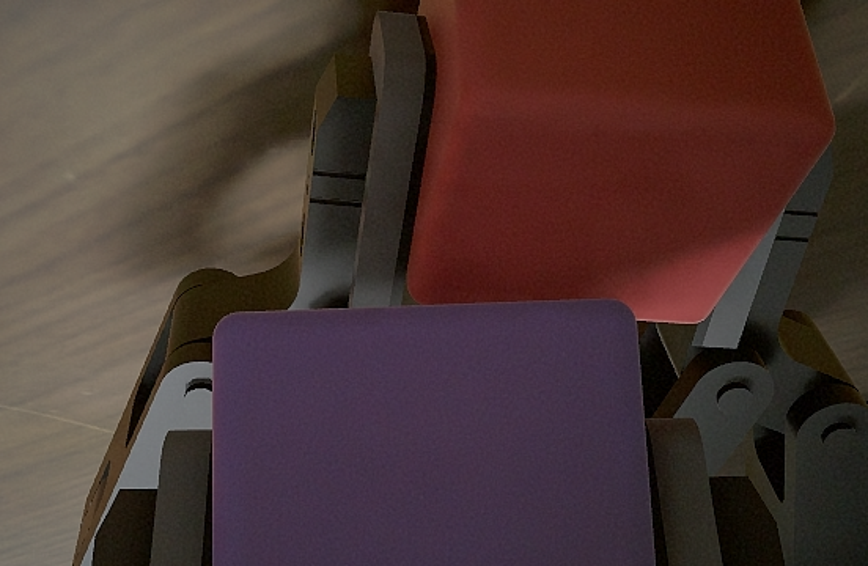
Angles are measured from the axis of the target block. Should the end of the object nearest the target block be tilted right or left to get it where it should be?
left

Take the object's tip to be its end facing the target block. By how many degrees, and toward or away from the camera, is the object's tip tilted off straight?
22 degrees, toward the camera.

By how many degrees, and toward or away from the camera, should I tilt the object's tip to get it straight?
22 degrees, away from the camera.

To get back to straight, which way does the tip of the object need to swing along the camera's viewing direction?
Away from the camera

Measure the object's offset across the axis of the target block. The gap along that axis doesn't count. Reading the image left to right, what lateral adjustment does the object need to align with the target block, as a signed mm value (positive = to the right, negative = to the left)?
+21.7 mm

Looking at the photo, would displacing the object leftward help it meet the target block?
No

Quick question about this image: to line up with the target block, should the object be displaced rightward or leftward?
It should be displaced rightward.
